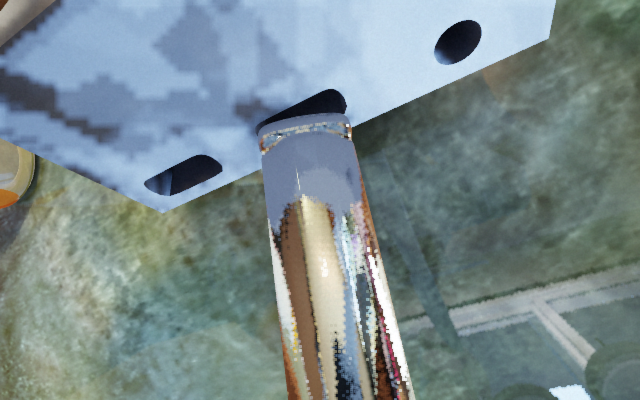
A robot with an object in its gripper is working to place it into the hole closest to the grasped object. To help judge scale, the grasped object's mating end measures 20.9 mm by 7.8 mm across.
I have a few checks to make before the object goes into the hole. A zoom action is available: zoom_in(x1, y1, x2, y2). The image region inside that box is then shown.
zoom_in(110, 10, 500, 400)
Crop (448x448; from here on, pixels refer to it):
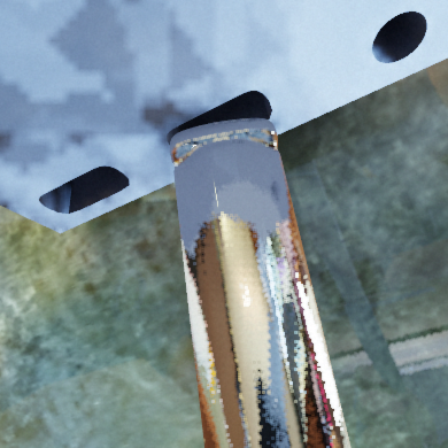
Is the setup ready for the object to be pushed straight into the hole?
Not yet. Turn the object 21.2° counterclockwise, as seen from its rear end. Then guide it straight in.
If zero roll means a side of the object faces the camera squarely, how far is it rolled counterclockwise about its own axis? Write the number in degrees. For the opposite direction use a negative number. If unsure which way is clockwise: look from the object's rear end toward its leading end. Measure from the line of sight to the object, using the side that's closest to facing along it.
-0.1
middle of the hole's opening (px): (219, 126)
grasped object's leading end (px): (221, 132)
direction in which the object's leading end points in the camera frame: [-0.15, -0.83, 0.54]
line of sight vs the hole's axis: 43.6°
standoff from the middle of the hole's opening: 2 mm
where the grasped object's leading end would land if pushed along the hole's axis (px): (220, 125)
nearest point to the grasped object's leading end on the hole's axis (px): (220, 133)
